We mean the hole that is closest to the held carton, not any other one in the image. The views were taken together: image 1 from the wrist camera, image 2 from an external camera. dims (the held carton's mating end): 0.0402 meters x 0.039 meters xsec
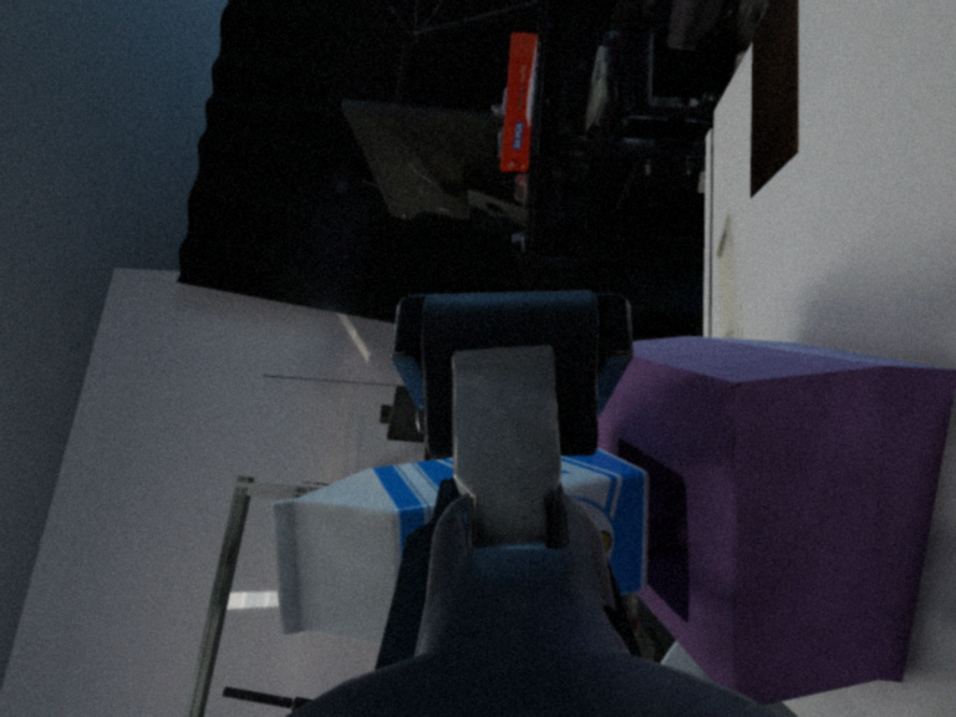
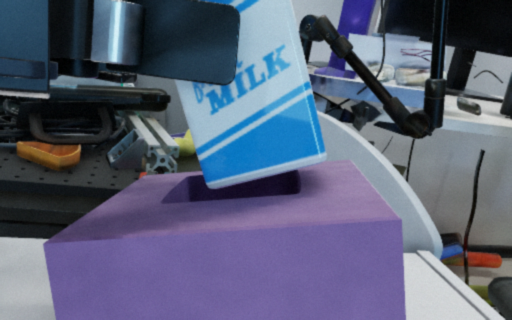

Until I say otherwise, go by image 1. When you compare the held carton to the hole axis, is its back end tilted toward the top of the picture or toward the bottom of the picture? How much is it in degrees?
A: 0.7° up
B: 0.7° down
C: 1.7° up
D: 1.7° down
D
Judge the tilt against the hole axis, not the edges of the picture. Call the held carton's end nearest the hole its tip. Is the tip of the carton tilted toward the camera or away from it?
away
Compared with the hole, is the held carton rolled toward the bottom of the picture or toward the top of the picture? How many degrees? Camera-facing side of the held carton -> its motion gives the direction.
Down, 0.8°
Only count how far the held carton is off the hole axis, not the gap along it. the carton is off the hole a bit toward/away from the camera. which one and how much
away, 10.9 mm
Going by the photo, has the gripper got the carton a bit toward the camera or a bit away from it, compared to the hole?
A bit away from the camera, 10.9 mm.
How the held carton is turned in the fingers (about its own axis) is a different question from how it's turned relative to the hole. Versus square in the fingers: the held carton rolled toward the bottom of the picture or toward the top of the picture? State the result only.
Down
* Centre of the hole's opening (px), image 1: [649, 522]
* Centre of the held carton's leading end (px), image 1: [615, 508]
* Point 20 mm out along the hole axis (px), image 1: [589, 532]
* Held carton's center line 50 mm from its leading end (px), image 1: [473, 534]
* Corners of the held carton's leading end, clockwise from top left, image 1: [585, 439], [652, 471], [649, 590], [585, 539]
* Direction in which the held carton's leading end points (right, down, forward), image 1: [0.94, -0.07, 0.34]
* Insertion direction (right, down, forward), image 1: [0.98, -0.09, 0.17]
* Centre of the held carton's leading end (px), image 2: [269, 164]
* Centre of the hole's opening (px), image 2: [236, 183]
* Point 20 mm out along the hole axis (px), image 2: [230, 127]
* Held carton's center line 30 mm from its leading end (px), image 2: [246, 79]
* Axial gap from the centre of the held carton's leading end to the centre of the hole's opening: 6.1 mm
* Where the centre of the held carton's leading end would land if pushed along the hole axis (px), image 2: [270, 181]
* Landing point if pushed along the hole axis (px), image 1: [632, 506]
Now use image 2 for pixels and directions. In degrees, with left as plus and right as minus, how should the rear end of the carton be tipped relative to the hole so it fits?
-9.8°
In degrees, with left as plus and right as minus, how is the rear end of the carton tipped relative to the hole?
+9.8°
